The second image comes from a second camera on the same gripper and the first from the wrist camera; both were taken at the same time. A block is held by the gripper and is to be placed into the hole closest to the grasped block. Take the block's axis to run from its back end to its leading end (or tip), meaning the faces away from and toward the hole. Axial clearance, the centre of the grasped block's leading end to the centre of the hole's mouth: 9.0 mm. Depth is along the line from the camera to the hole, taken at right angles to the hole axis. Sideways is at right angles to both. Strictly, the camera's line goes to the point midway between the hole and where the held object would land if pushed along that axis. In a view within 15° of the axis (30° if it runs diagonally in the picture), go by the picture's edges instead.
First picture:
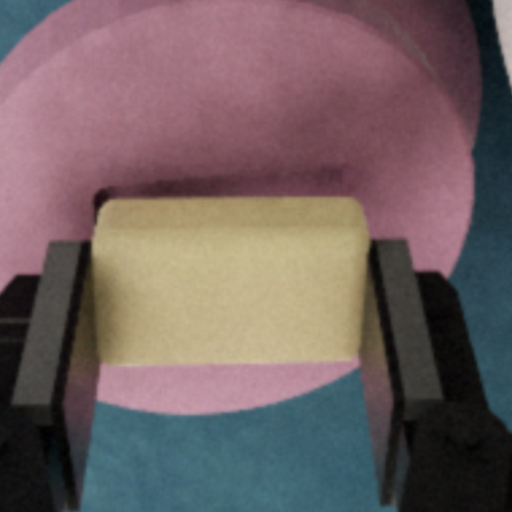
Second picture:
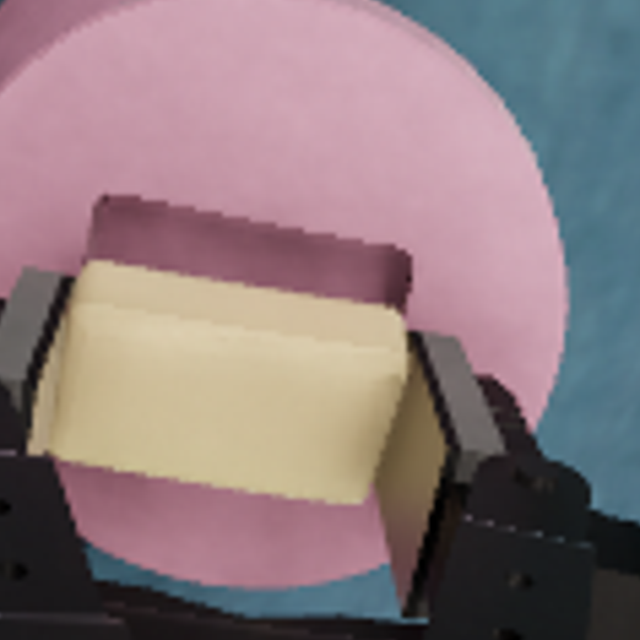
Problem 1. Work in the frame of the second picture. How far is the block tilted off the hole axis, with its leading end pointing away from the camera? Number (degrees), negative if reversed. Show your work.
Leading end at (227, 353)
10 mm back along its center line: (224, 395)
If it were straight, that would be at (216, 381)
The difference has a component of 10.7 px away from the camera
At about 7.04 px/mm, that's 10.7 / 7.04 = 1.5 mm
Its back end leans asin(1.5 / 10) = 9° that way, so its leading end points toward the camera
Final answer: -9

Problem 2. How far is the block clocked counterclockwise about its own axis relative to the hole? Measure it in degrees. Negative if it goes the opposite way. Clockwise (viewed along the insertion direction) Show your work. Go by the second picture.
Across its leading end, its midline runs from (70, 326) to (384, 376)
Matched to the hole, that would run from (70, 329) to (384, 373)
So it's rolled about 1° clockwise
Final answer: -1

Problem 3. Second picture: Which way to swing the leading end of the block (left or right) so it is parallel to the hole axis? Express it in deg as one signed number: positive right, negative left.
10

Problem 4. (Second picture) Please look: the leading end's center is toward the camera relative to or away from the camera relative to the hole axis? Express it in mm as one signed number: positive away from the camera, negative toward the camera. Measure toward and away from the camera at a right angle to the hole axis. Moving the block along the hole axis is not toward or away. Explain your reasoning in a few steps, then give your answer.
The second picture: leading end at (227, 353), hole at (237, 310)
The first picture: leading end at (230, 257), hole at (226, 238)
Let g be the gap along the axis, d the offset away from the second picture's camera, and s the offset to the right in the second picture
s ≈ 1.1 mm
In the second picture it looks 5.8 mm out along the axis: 0.36 g + 0.93 d - 0.01 s = 5.8
In the first picture it looks 3.4 mm out along the axis: 0.63 g - 0.73 d - 0.26 s = 3.4
Solving: g = 9.0 mm, d = 2.8 mm
Final answer: 2.8

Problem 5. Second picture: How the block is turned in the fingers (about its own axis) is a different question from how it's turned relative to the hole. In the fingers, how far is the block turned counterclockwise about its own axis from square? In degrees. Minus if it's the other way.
0
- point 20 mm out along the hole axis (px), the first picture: (243, 313)
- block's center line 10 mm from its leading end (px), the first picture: (230, 288)
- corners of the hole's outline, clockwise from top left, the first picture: (86, 188), (356, 162), (348, 281), (103, 310)
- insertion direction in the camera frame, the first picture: [-0.18, -0.62, 0.76]
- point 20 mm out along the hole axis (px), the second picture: (214, 362)
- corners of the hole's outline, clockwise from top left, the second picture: (91, 187), (417, 250), (380, 427), (66, 363)
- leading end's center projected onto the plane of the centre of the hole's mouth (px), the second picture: (237, 330)
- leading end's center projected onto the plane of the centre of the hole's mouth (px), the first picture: (222, 225)

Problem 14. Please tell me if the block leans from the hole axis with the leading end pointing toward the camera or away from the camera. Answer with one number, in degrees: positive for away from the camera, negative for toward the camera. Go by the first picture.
12

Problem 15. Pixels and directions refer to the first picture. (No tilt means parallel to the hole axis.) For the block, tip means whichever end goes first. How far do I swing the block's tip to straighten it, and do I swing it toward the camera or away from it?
12°, toward the camera

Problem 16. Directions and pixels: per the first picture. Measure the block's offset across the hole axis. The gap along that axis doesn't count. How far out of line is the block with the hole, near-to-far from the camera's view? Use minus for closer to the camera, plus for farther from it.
-3.0 mm

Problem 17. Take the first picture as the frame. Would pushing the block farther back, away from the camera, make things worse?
No
